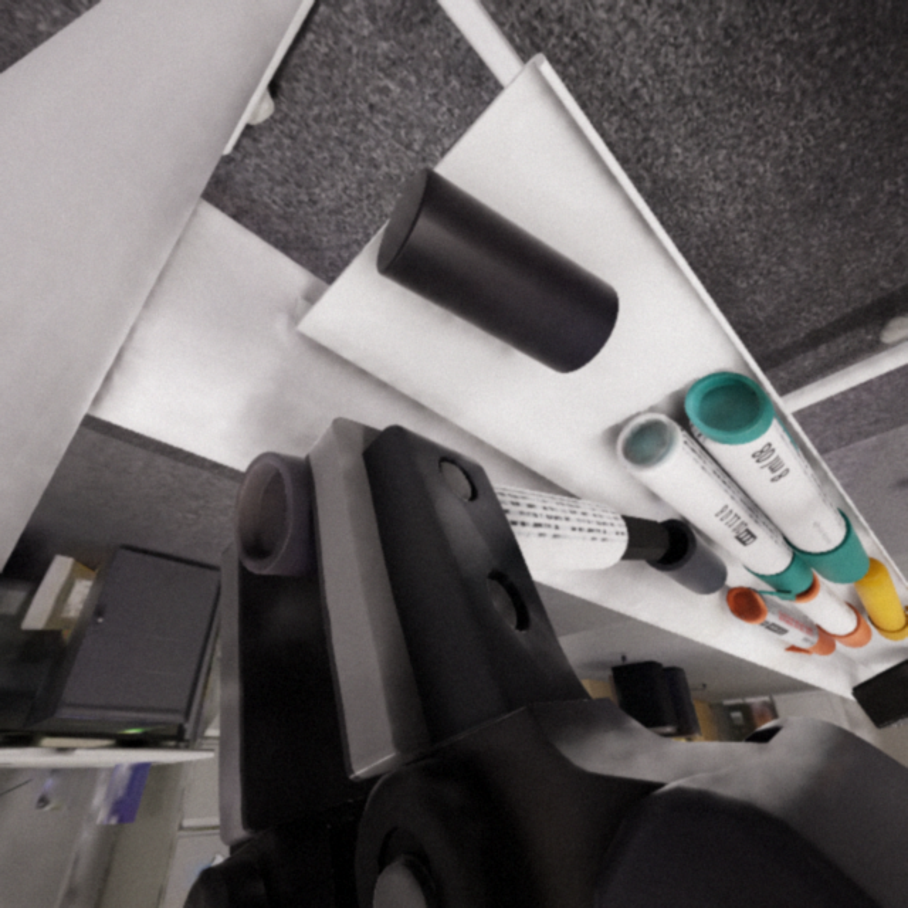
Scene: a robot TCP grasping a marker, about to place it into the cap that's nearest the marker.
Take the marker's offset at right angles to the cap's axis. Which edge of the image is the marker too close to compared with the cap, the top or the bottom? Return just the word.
bottom
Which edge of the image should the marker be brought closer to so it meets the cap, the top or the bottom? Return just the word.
top
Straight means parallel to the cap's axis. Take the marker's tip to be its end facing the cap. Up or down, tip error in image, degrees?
Up 15°
